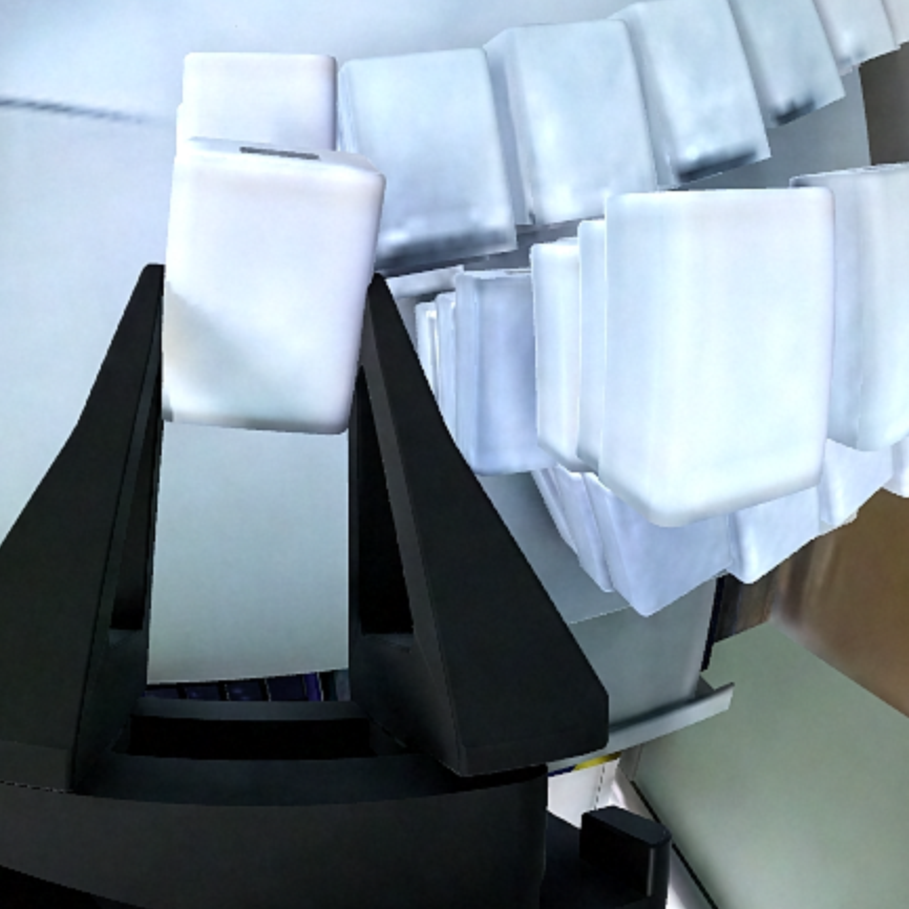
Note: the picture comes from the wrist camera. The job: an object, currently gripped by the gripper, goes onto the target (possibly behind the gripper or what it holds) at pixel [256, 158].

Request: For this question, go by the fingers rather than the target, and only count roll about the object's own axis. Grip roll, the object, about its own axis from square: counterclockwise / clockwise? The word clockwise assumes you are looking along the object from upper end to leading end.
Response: clockwise
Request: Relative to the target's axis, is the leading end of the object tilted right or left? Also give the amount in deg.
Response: 1 degree left
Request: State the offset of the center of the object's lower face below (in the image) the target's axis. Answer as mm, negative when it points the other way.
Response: 20.7
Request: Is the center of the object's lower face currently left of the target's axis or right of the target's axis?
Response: right
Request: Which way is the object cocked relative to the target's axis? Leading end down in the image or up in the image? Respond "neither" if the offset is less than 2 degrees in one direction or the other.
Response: up
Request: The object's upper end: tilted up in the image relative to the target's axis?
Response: no
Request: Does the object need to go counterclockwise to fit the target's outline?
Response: Yes
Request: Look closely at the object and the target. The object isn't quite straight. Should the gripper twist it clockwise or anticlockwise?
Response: anticlockwise
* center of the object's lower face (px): (263, 262)
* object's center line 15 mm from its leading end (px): (265, 291)
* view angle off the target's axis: 5 degrees
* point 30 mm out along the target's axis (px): (255, 142)
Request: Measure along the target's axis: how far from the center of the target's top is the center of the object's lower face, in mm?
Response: Unclear from nearly end-on: about 1 to 16 mm. A side view would settle it.
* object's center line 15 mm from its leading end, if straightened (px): (264, 267)
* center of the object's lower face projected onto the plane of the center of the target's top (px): (263, 258)
